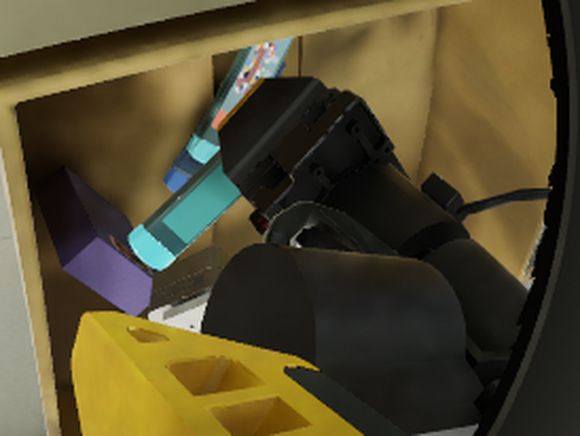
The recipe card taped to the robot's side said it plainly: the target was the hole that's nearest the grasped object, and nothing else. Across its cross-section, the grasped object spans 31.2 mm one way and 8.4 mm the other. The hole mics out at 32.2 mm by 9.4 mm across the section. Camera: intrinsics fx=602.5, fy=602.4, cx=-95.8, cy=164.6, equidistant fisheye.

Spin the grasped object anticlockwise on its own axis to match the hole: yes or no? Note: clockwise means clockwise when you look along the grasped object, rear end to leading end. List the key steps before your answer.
Across its leading end, its midline runs from [129, 248] to [151, 267]
Matched to the hole, that would run from [130, 249] to [150, 265]
So it's rolled about 7° clockwise
=> yes
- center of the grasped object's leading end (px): [140, 257]
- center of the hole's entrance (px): [132, 256]
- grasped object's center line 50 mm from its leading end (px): [204, 198]
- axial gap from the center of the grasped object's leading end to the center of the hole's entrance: 2.7 mm
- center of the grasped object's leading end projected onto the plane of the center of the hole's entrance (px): [137, 261]
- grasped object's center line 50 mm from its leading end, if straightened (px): [205, 198]
